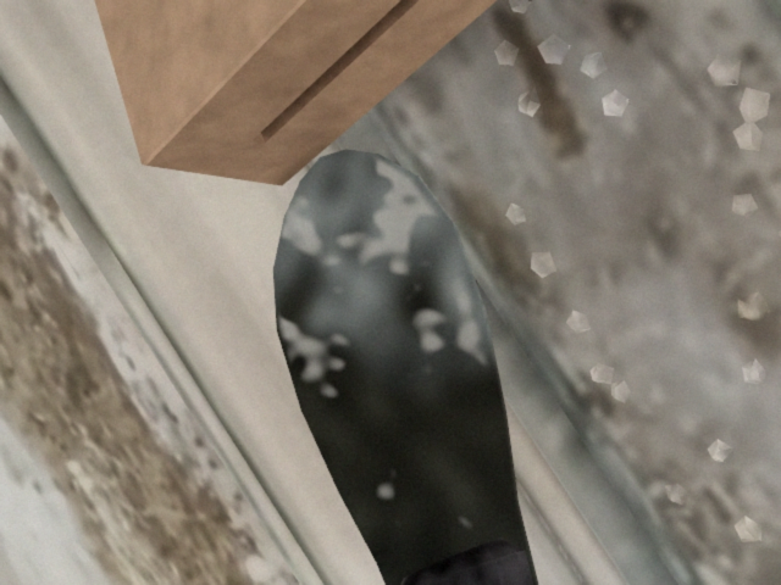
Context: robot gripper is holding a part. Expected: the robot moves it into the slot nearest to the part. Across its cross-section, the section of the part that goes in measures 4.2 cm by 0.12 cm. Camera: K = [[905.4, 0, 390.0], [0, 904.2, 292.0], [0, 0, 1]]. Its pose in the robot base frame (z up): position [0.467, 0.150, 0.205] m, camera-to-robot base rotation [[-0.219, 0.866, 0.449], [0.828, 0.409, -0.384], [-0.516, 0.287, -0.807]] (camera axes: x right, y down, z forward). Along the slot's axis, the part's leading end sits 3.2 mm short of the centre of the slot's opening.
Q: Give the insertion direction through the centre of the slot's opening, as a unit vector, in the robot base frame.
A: [-0.56, -0.76, -0.34]
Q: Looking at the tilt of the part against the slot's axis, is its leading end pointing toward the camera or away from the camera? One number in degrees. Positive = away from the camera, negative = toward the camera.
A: +5
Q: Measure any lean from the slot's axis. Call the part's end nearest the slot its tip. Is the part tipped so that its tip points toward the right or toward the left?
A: Its tip points toward the right.
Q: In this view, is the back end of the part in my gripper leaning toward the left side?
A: Yes
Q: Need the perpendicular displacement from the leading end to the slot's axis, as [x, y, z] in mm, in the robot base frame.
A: [-18.0, 7.8, 11.9]
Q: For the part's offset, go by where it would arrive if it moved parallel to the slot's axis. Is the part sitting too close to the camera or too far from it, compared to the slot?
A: Too far
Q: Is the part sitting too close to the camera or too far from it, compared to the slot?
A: Too far
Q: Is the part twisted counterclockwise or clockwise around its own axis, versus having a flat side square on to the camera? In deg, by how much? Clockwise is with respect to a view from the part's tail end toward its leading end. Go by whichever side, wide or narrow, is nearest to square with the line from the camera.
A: 29° counterclockwise
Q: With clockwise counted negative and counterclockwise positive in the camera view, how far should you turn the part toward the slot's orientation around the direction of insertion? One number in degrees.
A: +11°
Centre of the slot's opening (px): (332, 73)
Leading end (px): (321, 157)
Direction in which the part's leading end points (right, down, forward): [-0.29, -0.87, 0.40]
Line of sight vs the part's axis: 57°
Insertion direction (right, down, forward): [-0.33, -0.89, 0.32]
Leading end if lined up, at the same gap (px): (337, 87)
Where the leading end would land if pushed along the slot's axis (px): (317, 143)
